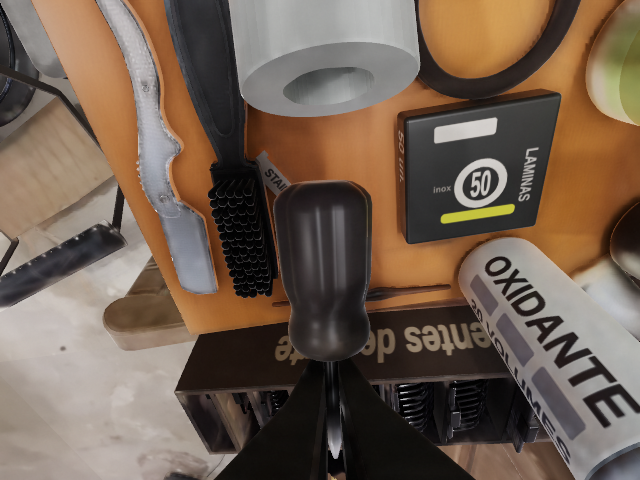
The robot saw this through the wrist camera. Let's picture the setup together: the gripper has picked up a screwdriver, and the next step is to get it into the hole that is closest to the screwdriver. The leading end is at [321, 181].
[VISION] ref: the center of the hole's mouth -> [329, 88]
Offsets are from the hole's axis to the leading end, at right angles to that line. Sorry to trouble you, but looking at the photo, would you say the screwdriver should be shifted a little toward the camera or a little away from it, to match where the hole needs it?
away
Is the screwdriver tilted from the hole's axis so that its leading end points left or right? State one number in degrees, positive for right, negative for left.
3.9
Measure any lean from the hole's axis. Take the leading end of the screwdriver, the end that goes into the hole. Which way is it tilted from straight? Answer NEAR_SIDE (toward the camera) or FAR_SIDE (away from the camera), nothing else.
NEAR_SIDE
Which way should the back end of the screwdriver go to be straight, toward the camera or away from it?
Toward the camera, by 9.7°.
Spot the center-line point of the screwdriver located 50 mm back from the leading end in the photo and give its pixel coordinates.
[330, 357]
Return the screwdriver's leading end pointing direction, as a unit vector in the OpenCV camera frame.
[-0.05, -0.97, -0.22]
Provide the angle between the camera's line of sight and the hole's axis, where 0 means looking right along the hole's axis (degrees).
69.3°
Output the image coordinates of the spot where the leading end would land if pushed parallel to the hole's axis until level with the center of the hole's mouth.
[309, 73]
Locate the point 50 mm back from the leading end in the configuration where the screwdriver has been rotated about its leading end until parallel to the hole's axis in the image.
[343, 371]
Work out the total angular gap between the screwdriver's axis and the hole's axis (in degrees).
10.4°
